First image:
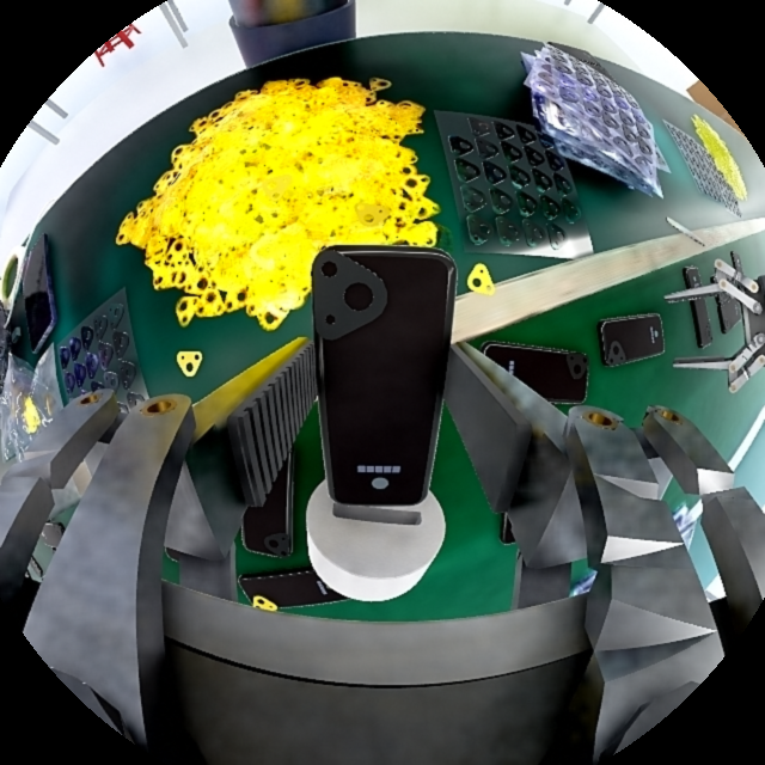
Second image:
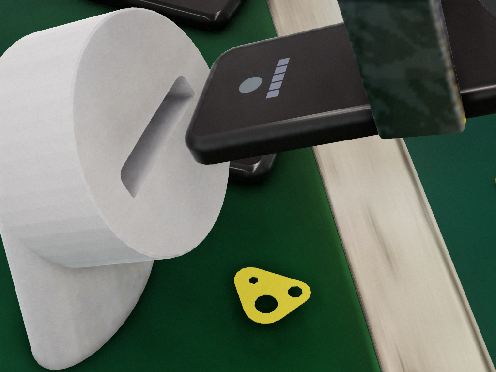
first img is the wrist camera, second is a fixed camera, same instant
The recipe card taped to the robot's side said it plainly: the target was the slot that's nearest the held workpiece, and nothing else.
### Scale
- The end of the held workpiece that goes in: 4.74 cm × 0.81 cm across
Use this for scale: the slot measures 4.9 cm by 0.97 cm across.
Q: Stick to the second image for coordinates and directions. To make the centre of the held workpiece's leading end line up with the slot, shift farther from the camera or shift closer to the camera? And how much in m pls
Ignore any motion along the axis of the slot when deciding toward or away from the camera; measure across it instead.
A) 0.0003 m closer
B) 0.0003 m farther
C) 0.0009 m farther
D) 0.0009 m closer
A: C
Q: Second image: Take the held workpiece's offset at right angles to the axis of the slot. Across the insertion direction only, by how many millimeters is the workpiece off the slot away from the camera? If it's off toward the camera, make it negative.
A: -0.9 mm
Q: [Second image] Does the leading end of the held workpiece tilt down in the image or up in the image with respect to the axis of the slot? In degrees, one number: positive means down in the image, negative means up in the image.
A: +1
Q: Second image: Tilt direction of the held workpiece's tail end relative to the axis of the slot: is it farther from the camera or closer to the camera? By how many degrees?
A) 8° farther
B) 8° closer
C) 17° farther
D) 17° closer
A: A
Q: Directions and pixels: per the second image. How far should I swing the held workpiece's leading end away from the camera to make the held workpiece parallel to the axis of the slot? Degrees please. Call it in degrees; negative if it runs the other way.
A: +8
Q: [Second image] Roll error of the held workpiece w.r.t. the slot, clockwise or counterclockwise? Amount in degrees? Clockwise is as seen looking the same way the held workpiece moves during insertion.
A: counterclockwise, 2°
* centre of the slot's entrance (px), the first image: [377, 515]
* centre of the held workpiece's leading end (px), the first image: [377, 502]
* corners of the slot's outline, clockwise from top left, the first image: [333, 502], [420, 511], [421, 526], [331, 516]
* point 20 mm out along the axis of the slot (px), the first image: [383, 493]
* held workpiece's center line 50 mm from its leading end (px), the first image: [380, 418]
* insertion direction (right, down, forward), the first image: [-0.15, 0.85, 0.50]
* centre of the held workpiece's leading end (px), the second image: [201, 106]
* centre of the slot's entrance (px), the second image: [158, 132]
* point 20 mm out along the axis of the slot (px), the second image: [211, 122]
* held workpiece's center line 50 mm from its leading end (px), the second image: [360, 73]
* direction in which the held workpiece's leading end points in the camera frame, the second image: [-0.89, 0.15, 0.43]
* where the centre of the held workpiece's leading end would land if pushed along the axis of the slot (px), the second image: [153, 115]
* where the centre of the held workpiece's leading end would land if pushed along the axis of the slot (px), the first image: [373, 521]
